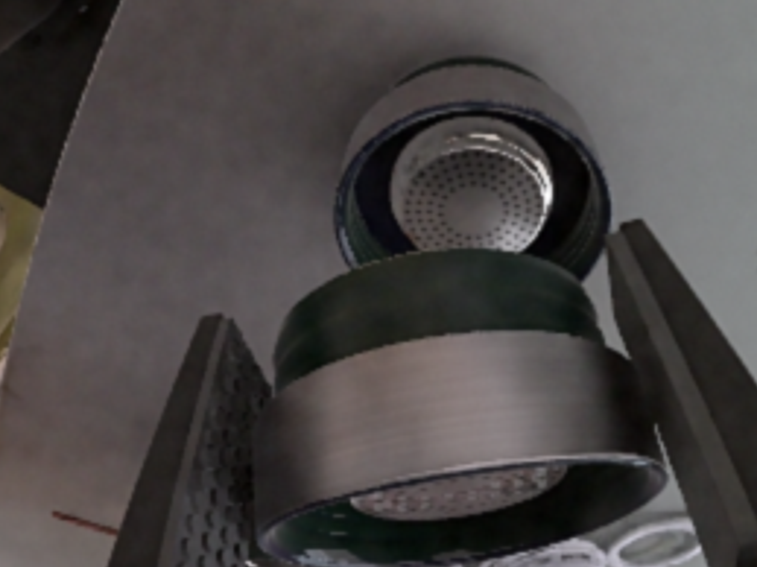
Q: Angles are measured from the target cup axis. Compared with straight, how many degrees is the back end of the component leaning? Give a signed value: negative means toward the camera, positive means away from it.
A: +15.7°
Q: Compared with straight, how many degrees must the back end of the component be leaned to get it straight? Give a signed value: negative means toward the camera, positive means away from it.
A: -15.7°
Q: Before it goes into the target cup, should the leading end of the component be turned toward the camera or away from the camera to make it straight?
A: away
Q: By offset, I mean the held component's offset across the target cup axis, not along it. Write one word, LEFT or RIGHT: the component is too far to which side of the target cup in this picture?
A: LEFT
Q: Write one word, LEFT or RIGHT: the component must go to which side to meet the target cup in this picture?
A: RIGHT
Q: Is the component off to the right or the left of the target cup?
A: It's off to the left.
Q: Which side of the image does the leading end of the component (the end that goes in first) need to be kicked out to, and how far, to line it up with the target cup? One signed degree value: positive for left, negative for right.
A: -7.4°
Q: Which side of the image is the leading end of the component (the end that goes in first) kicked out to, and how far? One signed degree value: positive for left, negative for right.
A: 7.4°
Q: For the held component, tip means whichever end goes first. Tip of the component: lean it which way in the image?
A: Right
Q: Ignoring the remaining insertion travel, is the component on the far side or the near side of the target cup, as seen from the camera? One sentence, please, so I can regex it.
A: It is on the near side.
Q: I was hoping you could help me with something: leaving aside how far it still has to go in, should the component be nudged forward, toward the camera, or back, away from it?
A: back
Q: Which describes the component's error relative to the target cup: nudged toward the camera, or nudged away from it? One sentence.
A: It's nudged toward the camera.
